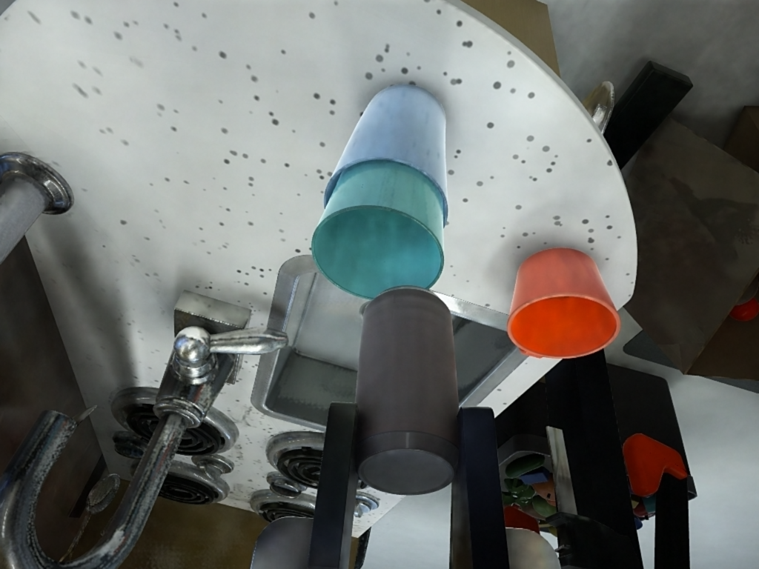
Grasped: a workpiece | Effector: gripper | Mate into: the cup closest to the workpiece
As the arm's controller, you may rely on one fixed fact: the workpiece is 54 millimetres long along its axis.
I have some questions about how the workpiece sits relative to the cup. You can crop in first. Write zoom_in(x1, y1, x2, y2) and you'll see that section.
zoom_in(200, 139, 630, 569)
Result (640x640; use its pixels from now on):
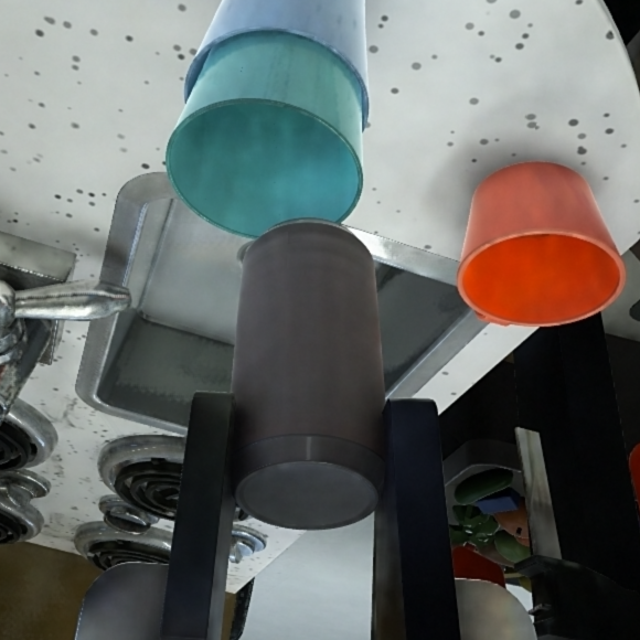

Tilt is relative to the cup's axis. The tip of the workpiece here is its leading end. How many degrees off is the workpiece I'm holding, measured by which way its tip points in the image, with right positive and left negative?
-5.5°

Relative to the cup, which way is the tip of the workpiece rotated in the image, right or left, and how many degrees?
Left, 5.5 degrees

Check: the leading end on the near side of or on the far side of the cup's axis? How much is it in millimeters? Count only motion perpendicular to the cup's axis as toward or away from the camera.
4.8 mm to the near side

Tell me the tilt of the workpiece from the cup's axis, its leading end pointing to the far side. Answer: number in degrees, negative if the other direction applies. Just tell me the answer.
6.3

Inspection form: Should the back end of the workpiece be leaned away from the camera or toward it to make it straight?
The back end should be leaned 6.3° away from the camera.

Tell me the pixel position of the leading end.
(308, 257)

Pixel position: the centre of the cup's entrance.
(262, 176)

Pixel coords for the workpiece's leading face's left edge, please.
(250, 251)

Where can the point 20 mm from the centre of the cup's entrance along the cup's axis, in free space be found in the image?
(249, 239)

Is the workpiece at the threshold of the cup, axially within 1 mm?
no

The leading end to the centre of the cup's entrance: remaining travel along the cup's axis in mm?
25.6 mm

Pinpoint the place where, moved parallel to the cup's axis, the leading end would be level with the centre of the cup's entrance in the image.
(320, 172)
